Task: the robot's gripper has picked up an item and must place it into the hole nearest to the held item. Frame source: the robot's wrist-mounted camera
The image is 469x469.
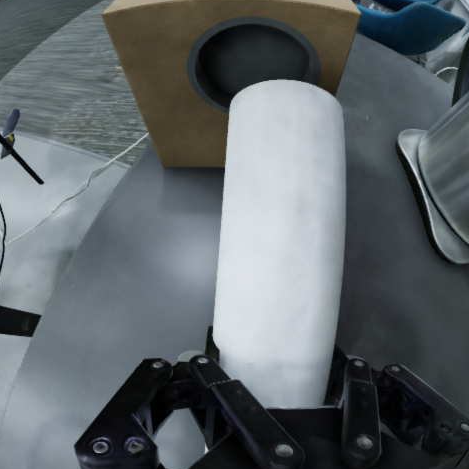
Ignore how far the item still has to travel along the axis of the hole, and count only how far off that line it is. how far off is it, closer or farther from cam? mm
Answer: farther, 13 mm
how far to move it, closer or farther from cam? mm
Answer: closer, 13 mm
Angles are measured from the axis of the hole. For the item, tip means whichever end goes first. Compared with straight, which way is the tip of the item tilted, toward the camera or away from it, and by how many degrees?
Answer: Toward the camera, 15.5°
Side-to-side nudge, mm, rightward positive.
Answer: -18 mm
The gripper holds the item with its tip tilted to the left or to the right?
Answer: The tip is tilted to the right.
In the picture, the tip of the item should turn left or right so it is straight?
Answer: left
